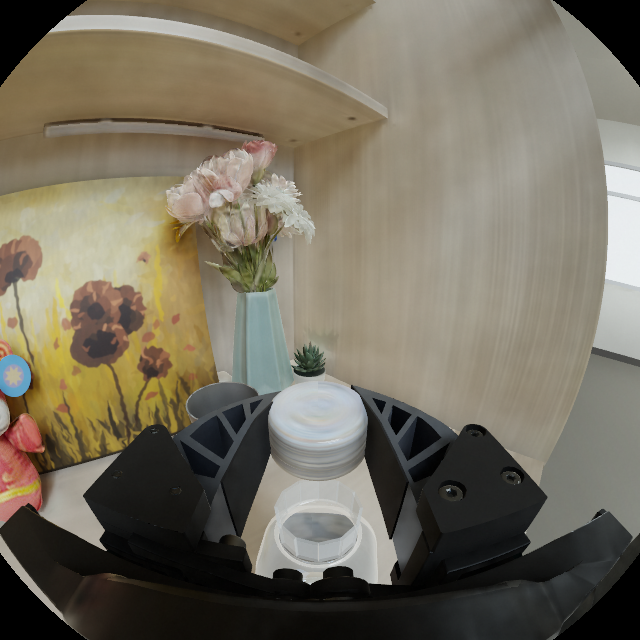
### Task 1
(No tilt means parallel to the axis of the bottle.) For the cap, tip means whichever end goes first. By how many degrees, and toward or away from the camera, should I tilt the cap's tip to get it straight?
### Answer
5 degrees, toward the camera.
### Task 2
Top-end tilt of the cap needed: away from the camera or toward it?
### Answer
The top end needs tilting 5° away from the camera.
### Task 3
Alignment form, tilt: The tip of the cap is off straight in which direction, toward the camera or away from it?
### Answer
The tip is off straight by 5° away from the camera.
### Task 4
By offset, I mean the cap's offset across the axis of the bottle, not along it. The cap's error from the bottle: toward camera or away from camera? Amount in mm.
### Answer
Away from camera, 22.4 mm.
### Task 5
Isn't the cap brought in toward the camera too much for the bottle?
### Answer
No
